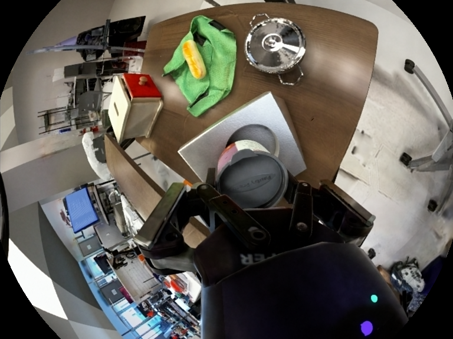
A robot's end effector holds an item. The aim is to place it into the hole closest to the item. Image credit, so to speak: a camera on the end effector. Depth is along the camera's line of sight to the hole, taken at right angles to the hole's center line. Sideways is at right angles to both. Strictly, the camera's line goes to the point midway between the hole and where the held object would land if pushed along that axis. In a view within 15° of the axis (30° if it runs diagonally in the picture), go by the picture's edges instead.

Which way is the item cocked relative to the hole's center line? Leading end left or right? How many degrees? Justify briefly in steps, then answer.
Leading end at [244, 165]
50 mm back along its center line: [252, 187]
If it were straight, that would be at [254, 187]
The difference has a component of 0.8 px left
At about 1.12 px/mm, that's 0.8 / 1.12 = 0.7 mm
Its back end leans asin(0.7 / 50) = 1° that way, so its leading end points right
Final answer: Right, 1°
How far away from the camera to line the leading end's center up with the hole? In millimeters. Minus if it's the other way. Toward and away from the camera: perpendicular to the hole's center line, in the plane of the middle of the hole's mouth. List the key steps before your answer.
Leading end at [244, 165], hole at [253, 151]
Gap along the axis ≈ 2.9 mm
Pushed straight in, it lands at [243, 164]
Its miss has a component of 6.3 px away from the camera
Scale that way ≈ 0.78 px/mm
Offset = 6.3 / 0.78 = 8.1 mm
Final answer: -8.1
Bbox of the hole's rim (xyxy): [225, 124, 279, 176]
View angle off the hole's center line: 23°
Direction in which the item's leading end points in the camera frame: [-0.05, -0.41, 0.91]
